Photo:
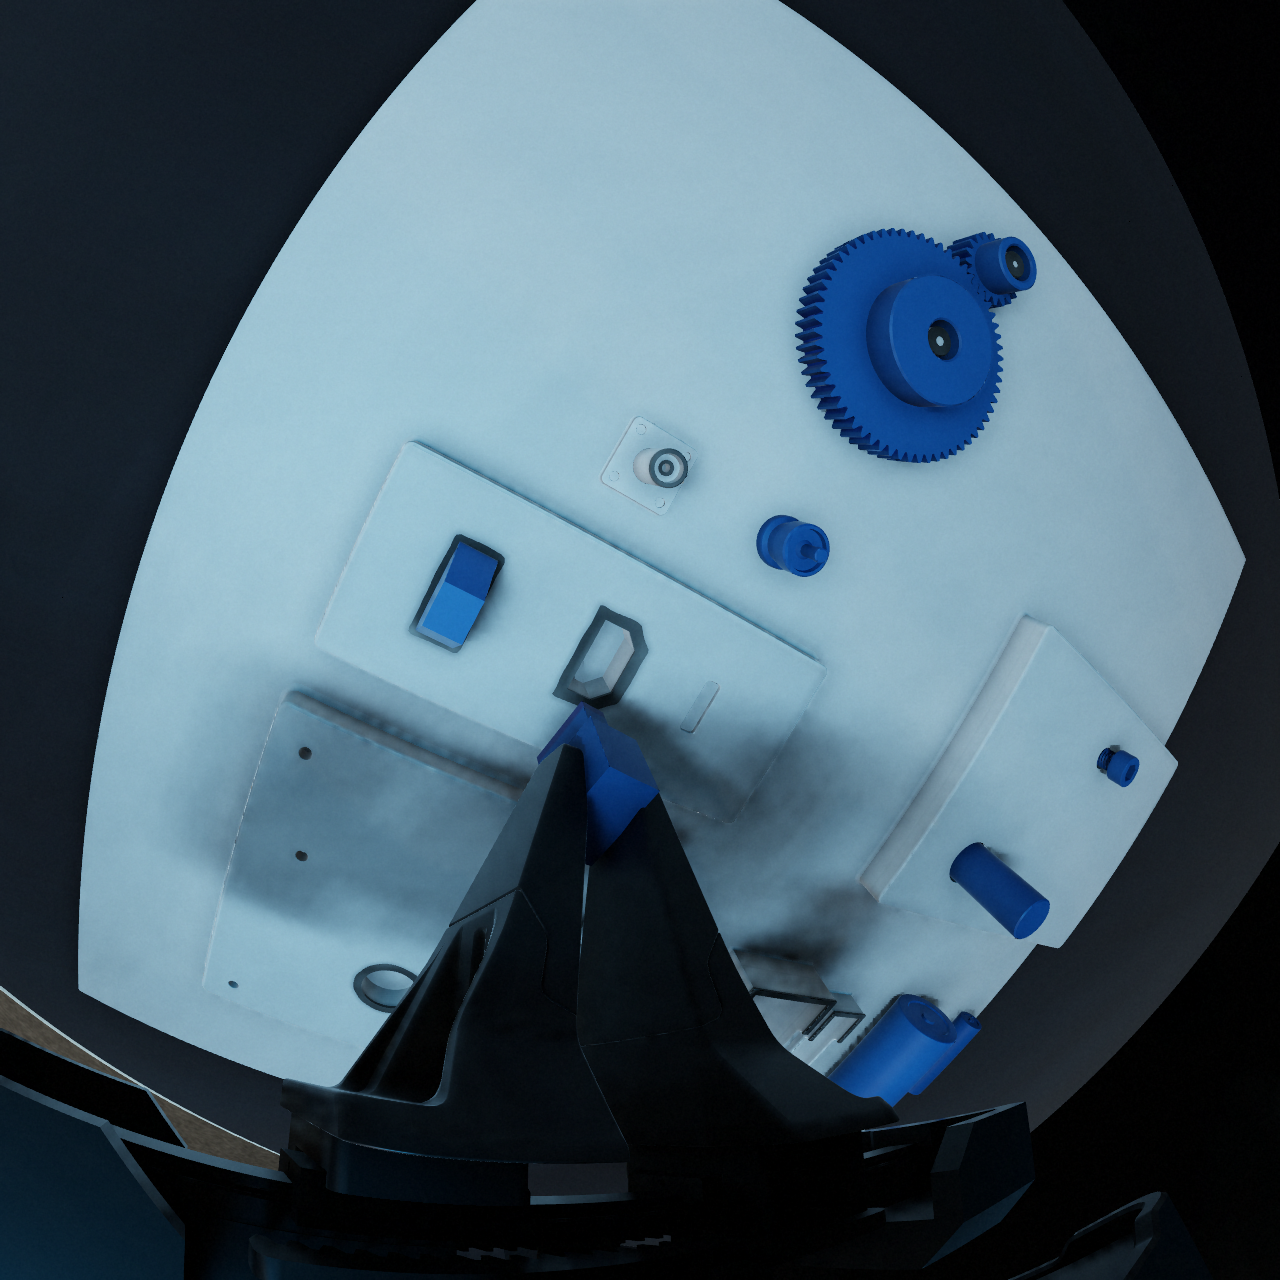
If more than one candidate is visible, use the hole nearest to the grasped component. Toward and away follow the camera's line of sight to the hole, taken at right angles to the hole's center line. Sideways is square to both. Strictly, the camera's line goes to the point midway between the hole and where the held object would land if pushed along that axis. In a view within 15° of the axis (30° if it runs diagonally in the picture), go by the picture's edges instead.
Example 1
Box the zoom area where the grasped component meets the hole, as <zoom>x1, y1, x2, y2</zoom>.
<zoom>410, 560, 730, 880</zoom>
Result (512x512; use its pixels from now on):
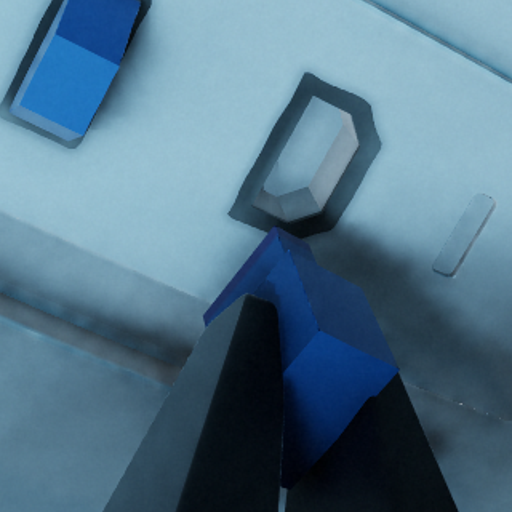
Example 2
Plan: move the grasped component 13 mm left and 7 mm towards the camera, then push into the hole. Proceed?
No. That move goes the wrong way. Tilt the grasped component's rear end 9.3° towards the camera, pivoting on its leading end. Shift the grasped component 13 mm right and 7 mm towards the camera. Then guide it straight in.
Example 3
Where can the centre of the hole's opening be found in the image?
(311, 166)
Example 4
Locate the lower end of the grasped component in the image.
(261, 283)
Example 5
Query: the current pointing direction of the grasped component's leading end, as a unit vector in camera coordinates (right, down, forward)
[-0.26, -0.43, 0.86]
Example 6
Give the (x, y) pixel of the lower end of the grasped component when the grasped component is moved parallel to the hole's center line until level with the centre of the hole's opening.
(247, 243)
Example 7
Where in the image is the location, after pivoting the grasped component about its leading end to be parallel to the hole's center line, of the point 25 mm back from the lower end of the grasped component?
(293, 378)
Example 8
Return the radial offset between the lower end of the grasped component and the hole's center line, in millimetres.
15 mm
